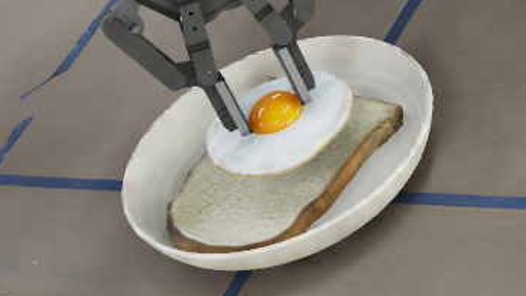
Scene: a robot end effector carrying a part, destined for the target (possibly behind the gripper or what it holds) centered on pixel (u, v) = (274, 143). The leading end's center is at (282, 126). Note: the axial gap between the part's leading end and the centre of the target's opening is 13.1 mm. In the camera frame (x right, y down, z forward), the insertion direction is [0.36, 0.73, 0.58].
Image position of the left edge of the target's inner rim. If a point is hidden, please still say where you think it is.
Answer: (128, 210)

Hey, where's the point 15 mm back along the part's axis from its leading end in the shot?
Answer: (272, 107)

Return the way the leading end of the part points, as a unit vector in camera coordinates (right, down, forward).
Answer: [0.37, 0.74, 0.56]

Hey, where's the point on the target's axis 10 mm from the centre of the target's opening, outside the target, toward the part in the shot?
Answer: (268, 130)

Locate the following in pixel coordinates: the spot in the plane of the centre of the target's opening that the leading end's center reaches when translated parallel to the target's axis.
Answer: (289, 143)

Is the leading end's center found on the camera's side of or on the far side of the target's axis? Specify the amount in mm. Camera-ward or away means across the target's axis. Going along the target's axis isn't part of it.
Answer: Camera's side, 7 mm

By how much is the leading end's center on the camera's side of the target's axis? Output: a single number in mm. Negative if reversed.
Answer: 7

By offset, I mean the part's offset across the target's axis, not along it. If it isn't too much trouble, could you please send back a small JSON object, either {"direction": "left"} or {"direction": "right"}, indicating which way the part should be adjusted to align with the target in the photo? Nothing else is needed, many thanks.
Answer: {"direction": "left"}

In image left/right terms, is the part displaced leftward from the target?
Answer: No

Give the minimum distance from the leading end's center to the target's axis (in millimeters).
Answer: 11 mm
